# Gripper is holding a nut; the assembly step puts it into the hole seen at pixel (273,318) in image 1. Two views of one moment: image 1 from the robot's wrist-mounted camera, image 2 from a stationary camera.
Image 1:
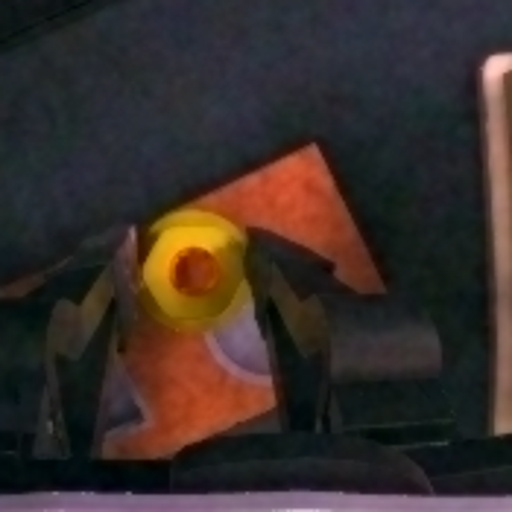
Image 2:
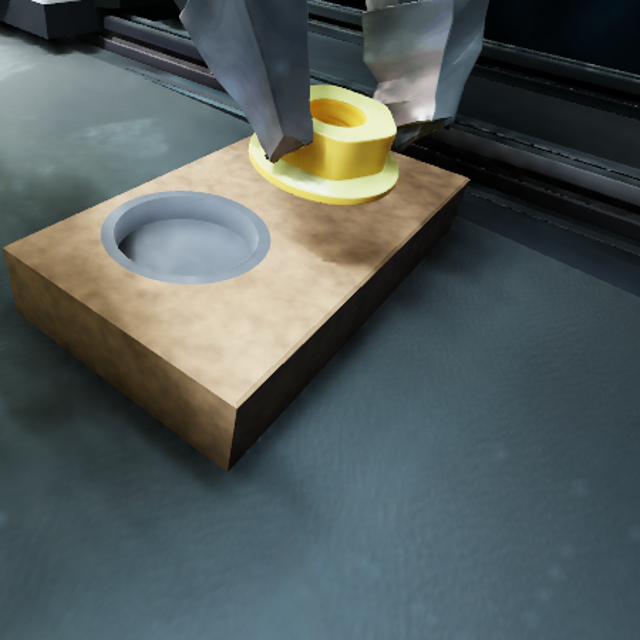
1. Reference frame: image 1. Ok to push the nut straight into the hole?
Not yet. Swing the nut's back end 6° toward the bottom of the picture, pivoting on its leading end. Shift the nut 25.3 mm to the right and 18.3 mm toward the bottom of the picture. Then slide it straight in.
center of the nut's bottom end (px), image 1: (193, 271)
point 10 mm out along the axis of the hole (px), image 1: (276, 324)
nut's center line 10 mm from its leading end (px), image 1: (193, 271)
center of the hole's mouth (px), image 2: (186, 231)
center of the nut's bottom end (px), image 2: (321, 163)
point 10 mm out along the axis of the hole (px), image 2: (188, 198)
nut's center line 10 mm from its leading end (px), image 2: (333, 123)
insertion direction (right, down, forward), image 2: [-0.08, 0.78, 0.62]
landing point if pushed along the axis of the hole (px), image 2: (303, 251)
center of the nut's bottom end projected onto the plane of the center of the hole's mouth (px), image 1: (193, 263)
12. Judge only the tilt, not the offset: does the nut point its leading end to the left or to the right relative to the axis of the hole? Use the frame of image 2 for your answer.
left
